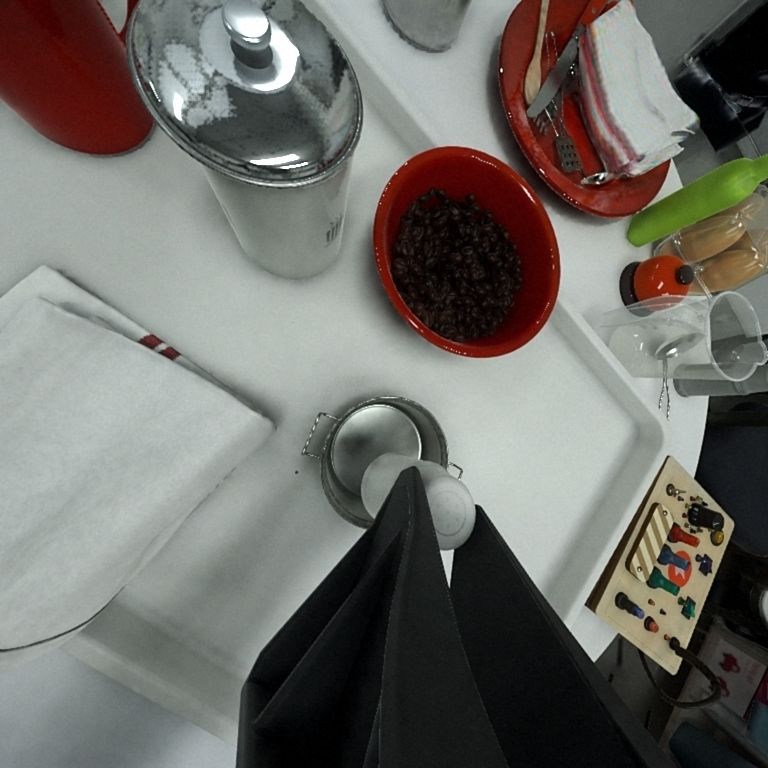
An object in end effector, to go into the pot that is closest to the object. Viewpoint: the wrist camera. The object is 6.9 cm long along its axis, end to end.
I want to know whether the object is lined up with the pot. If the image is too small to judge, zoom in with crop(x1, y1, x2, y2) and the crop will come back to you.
crop(230, 330, 590, 690)
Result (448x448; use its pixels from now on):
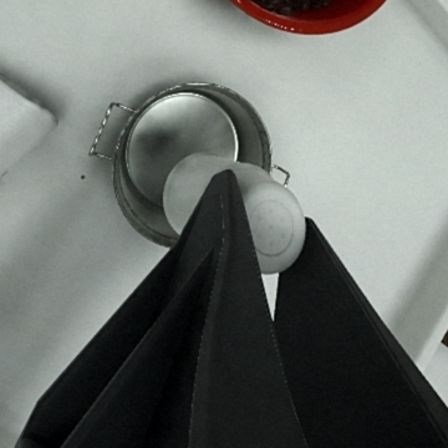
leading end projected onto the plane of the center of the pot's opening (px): (196, 185)
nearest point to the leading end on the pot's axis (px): (206, 173)
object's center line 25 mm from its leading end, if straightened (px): (219, 216)
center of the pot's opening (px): (198, 165)
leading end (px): (203, 195)
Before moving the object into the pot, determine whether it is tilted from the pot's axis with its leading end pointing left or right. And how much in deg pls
2° left
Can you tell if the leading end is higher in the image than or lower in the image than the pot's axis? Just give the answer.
lower
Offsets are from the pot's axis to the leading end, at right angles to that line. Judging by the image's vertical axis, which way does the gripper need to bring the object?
Up
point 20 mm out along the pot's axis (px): (208, 175)
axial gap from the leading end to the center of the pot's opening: 16.1 mm
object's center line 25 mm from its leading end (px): (221, 203)
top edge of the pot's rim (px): (198, 84)
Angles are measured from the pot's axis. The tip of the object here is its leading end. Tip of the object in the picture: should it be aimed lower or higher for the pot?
higher
